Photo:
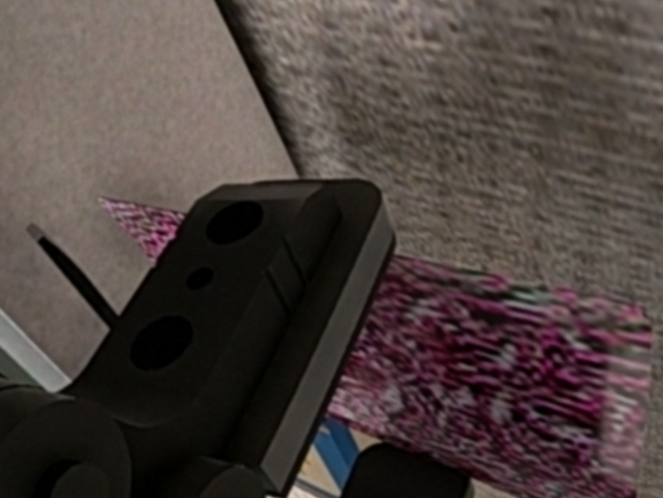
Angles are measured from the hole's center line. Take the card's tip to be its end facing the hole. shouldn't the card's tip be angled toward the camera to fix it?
yes
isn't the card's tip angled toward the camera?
no
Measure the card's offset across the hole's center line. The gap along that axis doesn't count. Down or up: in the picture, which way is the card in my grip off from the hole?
up
